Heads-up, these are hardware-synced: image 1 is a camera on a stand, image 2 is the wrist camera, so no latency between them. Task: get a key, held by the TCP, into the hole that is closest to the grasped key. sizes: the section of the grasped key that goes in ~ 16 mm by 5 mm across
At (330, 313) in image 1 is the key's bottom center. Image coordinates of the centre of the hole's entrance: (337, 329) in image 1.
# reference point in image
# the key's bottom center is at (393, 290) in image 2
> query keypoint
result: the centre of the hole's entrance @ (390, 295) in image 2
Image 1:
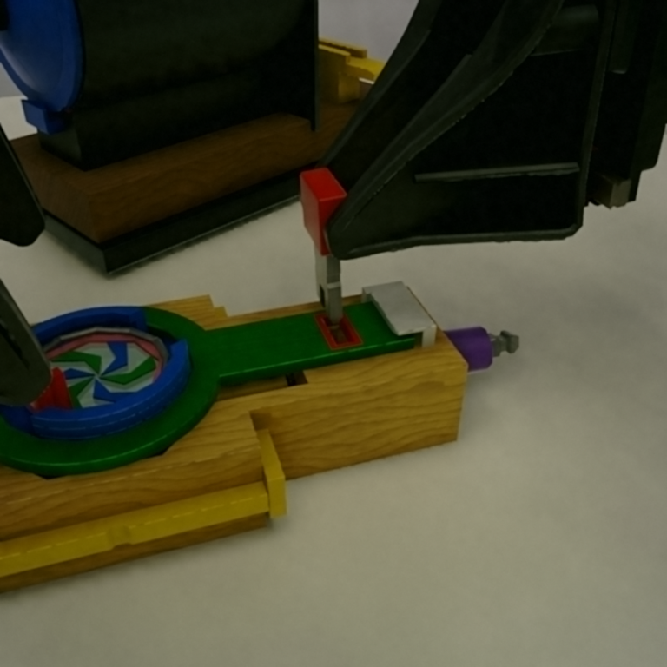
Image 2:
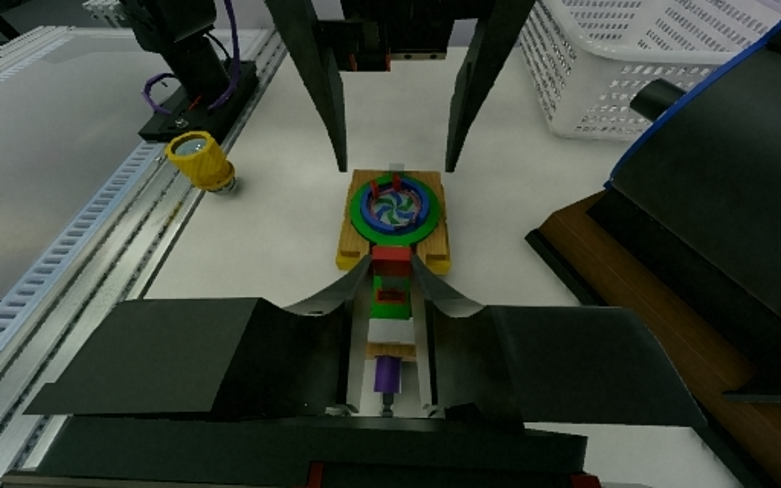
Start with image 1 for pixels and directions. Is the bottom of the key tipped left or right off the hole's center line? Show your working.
Bottom at (330, 313)
50 mm back along its center line: (323, 188)
If it were straight, that would be at (330, 186)
The difference has a component of 6.7 px left
At about 3.1 px/mm, that's 6.7 / 3.1 = 2.2 mm
Its rear end leans asin(2.2 / 50) = 3° that way, so its bottom points right
So: right
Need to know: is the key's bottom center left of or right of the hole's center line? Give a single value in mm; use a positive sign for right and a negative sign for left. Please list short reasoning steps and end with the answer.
Bottom at (330, 313), hole at (337, 329)
Gap along the axis ≈ 6.1 mm
Pushed straight in, it lands at (330, 327)
Its miss has a component of 7.6 px left
Scale that way ≈ 2.71 px/mm
Offset = 7.6 / 2.71 = 2.8 mm
So: -2.8
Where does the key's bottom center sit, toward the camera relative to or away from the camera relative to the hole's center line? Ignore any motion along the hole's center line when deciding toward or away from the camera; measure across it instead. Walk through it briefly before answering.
Image 1: bottom at (330, 313), hole at (337, 329)
Image 2: bottom at (393, 290), hole at (390, 295)
Let g be the gap along the axis, d the offset away from image 1's camera, and s the offset to the right in image 1
s ≈ -2.8 mm
In image 1 it looks 5.5 mm out along the axis: 0.82 g + 0.58 d = 5.5
In image 2 it looks 2.0 mm across the axis (right is positive): 0.93 d - 0.37 s = 2.0
Solving: g = 6.0 mm, d = 1.0 mm
So: away
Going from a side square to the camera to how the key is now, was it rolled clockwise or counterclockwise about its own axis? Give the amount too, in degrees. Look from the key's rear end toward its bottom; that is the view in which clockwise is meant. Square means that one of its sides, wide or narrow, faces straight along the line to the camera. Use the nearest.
counterclockwise, 16°
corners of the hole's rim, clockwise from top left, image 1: (322, 317), (338, 314), (353, 340), (336, 344)
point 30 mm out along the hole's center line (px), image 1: (338, 257)
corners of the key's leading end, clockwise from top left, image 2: (383, 287), (403, 288), (403, 292), (383, 292)
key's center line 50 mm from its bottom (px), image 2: (391, 254)
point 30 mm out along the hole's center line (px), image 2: (390, 280)
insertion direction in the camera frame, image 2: [0.01, 0.51, 0.86]
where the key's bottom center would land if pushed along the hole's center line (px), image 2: (393, 293)
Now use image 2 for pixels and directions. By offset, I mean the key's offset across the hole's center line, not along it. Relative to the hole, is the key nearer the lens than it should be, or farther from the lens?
Farther
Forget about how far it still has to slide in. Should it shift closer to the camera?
Yes
